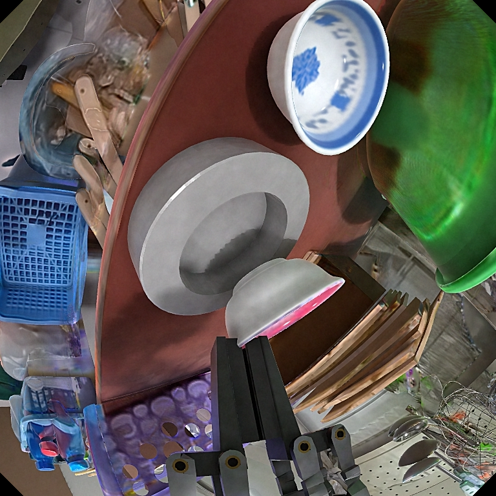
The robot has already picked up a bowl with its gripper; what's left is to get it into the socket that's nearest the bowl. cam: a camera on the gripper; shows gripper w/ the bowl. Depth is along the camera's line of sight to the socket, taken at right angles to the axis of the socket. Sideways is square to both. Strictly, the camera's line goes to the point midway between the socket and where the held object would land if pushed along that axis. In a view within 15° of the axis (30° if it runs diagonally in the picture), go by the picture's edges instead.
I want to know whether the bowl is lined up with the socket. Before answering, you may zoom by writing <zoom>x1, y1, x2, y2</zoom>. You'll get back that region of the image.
<zoom>120, 100, 360, 340</zoom>
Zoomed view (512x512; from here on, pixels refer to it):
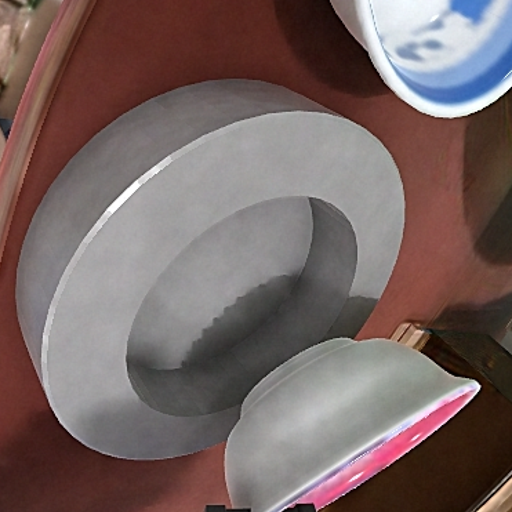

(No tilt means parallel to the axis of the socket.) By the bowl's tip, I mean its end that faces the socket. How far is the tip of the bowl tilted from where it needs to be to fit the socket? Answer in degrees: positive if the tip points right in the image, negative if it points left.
+8°

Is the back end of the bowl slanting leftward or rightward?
It slants leftward.

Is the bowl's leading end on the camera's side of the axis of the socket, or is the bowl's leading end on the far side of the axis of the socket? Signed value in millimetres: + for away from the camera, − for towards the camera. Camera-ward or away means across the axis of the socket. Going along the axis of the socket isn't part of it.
+30.5

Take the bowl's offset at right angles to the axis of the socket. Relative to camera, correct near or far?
Near
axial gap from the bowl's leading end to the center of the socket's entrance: 7.4 mm
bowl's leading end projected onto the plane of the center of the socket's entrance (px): [285, 364]
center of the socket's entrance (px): [254, 319]

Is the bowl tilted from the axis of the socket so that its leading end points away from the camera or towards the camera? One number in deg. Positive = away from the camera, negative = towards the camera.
-8
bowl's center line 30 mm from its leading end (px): [351, 459]
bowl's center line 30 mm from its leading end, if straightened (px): [361, 448]
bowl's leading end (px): [299, 379]
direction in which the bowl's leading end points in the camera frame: [-0.50, -0.75, 0.42]
